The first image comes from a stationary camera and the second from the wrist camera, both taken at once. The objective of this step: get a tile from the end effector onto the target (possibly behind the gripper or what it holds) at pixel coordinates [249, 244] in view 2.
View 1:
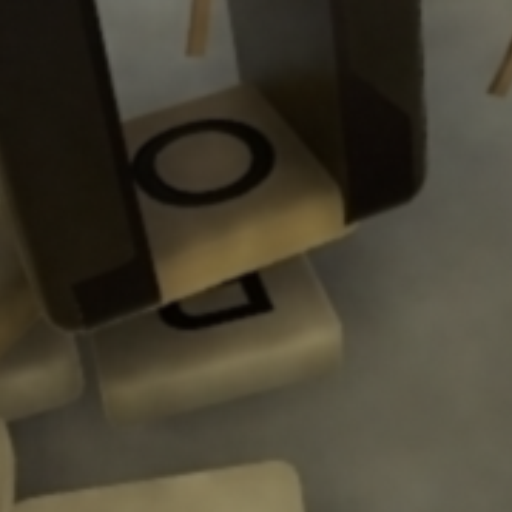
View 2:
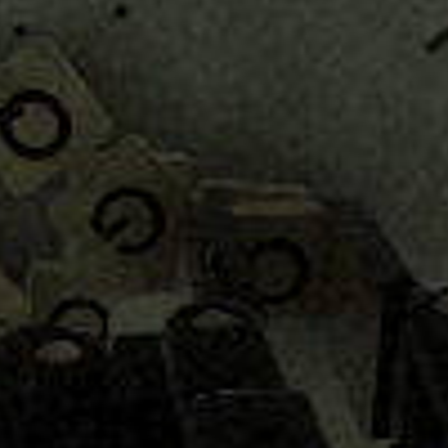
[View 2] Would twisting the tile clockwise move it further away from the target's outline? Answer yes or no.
No
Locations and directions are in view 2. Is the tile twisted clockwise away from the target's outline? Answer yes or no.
No
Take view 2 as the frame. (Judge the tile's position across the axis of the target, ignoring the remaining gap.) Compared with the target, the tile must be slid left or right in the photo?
Left
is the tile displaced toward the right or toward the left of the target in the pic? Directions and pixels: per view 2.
toward the right
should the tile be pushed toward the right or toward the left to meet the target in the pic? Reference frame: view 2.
toward the left
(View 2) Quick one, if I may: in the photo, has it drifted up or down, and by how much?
Up, 0.7 mm
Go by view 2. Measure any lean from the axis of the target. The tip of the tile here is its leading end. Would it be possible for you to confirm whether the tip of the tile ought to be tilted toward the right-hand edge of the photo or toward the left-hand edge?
It ought to be tilted toward the left-hand edge.
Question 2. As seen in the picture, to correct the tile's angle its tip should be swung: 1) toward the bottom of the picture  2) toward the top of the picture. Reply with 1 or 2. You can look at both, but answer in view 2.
1
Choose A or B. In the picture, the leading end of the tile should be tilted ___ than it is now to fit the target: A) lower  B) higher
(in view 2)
A
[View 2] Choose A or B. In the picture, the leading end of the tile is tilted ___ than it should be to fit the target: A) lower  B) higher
B
